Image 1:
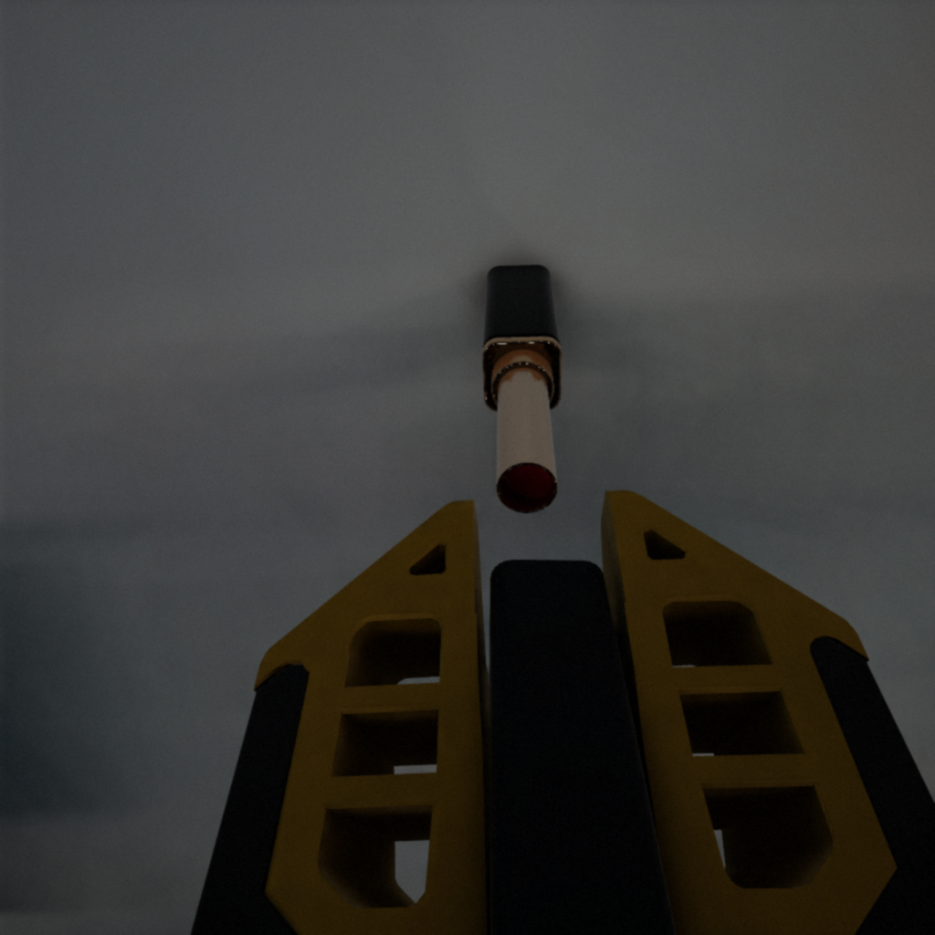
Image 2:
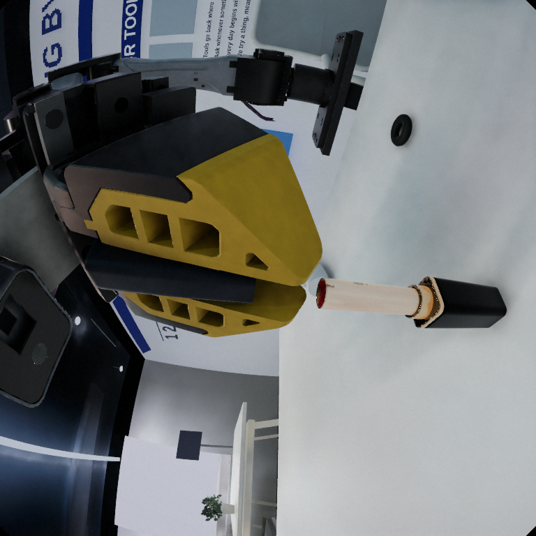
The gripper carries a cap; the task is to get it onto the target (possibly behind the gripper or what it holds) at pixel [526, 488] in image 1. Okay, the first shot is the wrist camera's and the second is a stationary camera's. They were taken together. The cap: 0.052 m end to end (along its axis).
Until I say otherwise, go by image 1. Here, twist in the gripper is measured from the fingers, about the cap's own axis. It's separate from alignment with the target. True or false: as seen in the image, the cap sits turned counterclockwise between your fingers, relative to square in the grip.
False
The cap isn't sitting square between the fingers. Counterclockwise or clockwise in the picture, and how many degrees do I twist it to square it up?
Counterclockwise, 3.9°
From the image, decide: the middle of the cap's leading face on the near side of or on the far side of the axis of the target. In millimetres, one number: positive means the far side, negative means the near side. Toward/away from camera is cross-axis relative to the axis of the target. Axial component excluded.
6.1
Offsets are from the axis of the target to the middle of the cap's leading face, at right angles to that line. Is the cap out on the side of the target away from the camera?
Yes
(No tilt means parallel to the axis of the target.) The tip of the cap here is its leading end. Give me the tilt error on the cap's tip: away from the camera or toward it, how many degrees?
Away from the camera, 2.4°
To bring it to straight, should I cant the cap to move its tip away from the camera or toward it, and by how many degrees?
Tip toward the camera, 2.4°
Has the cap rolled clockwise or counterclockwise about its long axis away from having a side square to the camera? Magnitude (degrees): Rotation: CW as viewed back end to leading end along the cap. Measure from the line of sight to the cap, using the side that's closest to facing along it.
Clockwise, 6.9 degrees
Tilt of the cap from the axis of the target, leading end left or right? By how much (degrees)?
Left, 1.1 degrees
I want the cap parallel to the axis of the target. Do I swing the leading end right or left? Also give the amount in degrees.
Right, 1.1 degrees
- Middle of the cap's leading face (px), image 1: (545, 605)
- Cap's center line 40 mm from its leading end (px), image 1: (572, 882)
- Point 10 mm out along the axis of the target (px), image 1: (528, 527)
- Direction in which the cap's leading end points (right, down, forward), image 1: [0.02, -0.49, 0.87]
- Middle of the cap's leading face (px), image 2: (254, 273)
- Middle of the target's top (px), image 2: (320, 293)
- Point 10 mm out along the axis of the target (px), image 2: (287, 289)
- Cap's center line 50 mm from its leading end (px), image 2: (103, 261)
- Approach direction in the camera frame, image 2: [0.99, 0.12, 0.09]
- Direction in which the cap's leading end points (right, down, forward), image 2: [0.99, 0.08, 0.11]
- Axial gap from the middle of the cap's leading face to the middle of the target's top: 19.4 mm
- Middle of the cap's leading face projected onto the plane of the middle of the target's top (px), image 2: (316, 280)
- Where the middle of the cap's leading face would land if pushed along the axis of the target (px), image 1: (540, 521)
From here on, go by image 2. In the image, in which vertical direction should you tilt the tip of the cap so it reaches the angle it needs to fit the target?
Down
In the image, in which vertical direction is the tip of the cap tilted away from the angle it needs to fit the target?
Up
